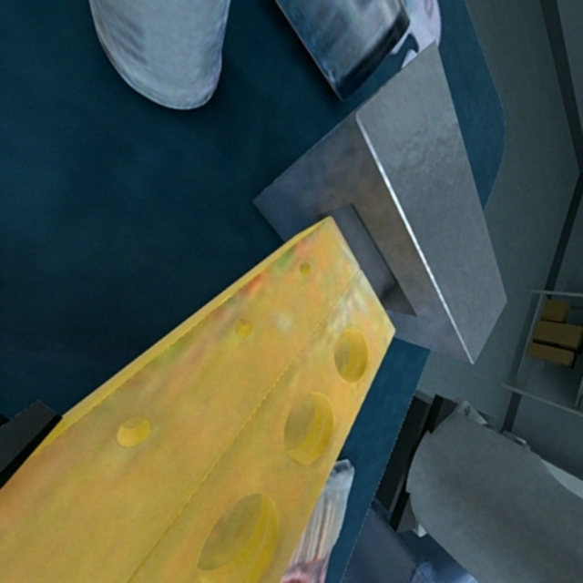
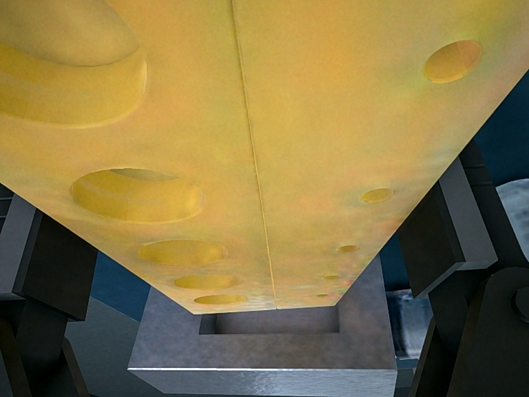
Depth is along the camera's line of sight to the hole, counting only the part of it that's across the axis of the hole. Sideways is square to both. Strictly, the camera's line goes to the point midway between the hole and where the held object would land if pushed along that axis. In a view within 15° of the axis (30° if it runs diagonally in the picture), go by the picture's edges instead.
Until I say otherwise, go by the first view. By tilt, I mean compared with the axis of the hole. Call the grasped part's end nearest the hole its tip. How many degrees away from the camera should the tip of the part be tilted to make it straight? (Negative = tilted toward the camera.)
-19°

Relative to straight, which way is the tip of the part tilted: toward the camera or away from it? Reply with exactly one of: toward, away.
away

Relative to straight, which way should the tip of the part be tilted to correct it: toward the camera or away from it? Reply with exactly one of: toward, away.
toward

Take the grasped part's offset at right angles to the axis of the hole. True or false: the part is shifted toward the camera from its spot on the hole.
False

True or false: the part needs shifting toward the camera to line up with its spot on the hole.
True

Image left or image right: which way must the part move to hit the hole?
Image right

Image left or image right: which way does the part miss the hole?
Image left

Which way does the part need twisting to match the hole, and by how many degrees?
Clockwise, 5°
